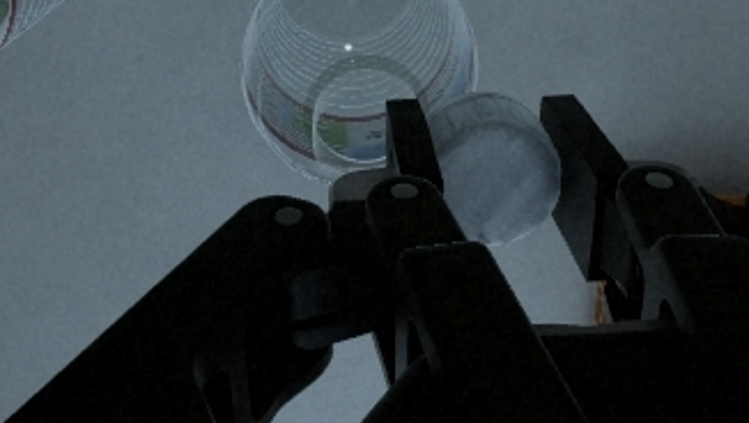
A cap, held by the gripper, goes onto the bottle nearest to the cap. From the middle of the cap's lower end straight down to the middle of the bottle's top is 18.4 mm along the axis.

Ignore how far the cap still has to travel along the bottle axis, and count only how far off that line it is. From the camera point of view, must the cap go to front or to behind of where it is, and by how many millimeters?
To front, 8 mm

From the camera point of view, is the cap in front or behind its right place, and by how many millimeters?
Behind, 8 mm

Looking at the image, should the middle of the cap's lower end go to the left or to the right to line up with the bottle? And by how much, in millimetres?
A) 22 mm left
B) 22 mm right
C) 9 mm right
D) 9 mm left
A

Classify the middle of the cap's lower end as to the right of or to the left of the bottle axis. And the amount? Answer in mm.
Right, 22 mm

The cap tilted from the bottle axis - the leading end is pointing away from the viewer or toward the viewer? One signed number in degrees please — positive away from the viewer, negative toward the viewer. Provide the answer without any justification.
-1

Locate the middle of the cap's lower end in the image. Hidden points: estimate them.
(480, 153)

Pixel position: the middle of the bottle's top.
(366, 118)

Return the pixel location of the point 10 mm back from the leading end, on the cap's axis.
(489, 175)

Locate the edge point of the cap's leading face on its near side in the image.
(464, 93)

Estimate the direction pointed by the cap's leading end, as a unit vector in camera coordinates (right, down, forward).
[-0.05, -0.35, 0.93]

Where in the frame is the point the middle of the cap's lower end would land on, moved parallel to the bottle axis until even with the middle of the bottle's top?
(465, 120)

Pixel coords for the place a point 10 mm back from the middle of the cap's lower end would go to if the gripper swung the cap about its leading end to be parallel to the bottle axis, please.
(489, 174)
